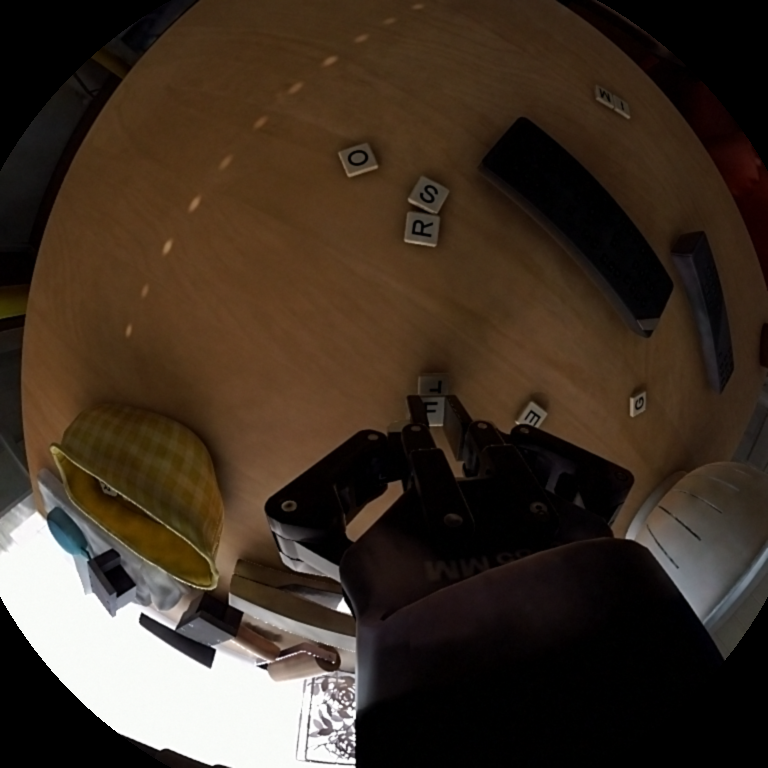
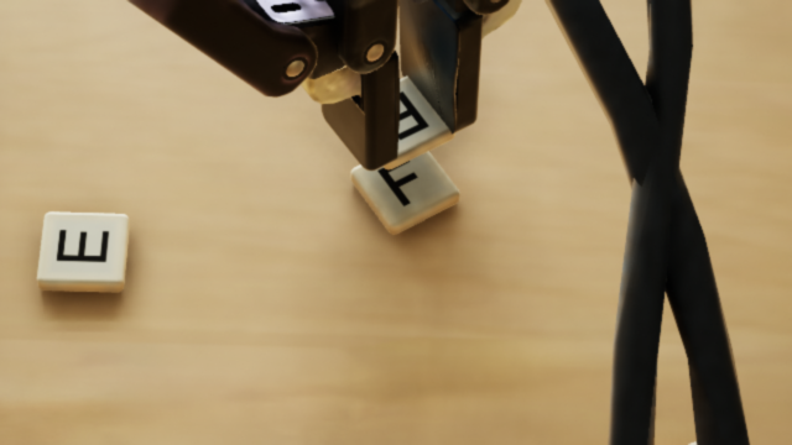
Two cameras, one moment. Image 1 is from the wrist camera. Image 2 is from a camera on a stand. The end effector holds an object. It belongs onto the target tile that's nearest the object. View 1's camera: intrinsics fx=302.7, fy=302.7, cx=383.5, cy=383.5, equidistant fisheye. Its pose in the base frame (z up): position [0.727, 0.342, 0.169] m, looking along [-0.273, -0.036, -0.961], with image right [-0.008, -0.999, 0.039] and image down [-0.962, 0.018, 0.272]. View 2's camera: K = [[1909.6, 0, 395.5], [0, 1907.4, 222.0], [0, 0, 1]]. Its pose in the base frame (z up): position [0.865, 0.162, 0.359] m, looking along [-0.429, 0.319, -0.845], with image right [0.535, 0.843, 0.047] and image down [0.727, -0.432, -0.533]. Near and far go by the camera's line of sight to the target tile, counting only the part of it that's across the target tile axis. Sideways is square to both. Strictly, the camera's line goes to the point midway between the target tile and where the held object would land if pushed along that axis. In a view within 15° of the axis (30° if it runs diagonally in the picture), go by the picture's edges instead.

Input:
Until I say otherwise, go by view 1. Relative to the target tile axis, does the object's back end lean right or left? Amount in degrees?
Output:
0°
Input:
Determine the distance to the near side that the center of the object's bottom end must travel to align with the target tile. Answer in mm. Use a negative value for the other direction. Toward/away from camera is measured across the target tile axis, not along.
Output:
+5.9
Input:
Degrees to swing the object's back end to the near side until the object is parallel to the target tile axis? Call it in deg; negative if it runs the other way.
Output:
0
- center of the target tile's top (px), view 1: (434, 389)
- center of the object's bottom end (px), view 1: (429, 408)
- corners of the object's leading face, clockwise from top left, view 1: (413, 393), (446, 393), (444, 423), (412, 424)
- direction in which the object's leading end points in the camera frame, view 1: [-0.04, -0.28, 0.96]
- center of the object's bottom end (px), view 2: (400, 126)
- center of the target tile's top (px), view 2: (405, 180)
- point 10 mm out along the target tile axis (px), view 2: (407, 155)
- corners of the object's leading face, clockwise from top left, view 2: (342, 114), (413, 81), (457, 139), (386, 173)
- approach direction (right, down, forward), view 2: [-0.05, 0.53, 0.84]
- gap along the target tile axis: 7.0 mm
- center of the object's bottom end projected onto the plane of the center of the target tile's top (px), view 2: (398, 144)
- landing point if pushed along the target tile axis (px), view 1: (427, 404)
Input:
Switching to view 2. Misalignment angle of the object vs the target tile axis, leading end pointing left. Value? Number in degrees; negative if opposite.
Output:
0
